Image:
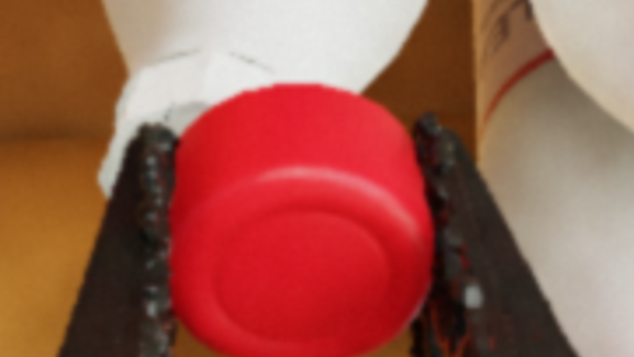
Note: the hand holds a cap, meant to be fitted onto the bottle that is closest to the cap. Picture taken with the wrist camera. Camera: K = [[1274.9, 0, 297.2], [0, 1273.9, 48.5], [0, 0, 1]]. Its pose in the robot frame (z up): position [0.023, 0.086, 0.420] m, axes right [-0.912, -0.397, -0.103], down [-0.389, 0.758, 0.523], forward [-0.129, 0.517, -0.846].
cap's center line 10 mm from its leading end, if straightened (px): (282,250)

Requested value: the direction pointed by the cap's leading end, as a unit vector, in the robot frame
[0.16, 0.05, -0.99]
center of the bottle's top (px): (200,187)

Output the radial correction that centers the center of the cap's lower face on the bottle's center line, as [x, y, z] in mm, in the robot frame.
[9.0, 6.8, 0.0]
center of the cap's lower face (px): (292,191)
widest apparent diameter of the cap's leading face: 264 px
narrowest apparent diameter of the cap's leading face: 206 px
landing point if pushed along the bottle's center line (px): (295,174)
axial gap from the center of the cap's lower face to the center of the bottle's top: 3.1 mm

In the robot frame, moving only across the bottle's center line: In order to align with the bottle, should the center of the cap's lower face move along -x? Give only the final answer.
no

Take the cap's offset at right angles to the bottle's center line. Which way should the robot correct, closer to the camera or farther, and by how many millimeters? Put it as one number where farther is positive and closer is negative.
+4.7 mm
